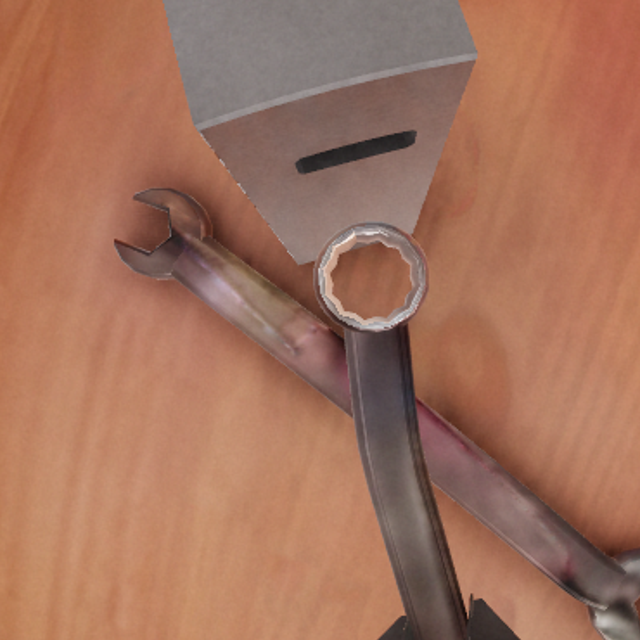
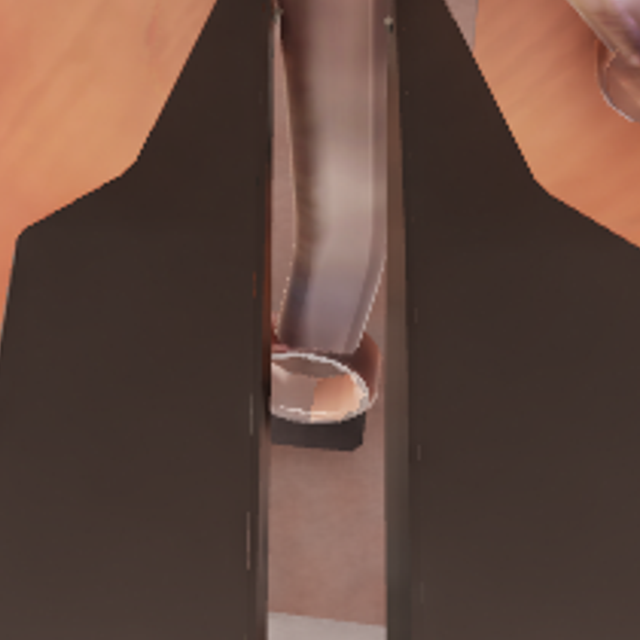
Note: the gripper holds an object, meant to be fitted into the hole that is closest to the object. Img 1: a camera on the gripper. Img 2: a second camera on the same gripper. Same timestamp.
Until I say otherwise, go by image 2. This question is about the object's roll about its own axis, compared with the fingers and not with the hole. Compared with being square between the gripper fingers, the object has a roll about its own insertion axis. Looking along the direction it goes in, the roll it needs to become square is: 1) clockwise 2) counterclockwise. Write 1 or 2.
2
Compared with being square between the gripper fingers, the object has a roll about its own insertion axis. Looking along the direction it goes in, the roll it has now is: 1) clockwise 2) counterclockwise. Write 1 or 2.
1
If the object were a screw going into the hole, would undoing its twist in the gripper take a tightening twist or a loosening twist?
It would take a loosening twist of 7 degrees.
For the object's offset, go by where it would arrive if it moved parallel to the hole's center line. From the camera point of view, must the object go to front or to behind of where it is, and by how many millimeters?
To behind, 5 mm
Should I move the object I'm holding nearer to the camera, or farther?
I should move it farther.
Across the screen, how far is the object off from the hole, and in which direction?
2 mm to the right
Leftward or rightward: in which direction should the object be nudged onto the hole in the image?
Leftward
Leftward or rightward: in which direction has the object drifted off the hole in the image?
Rightward
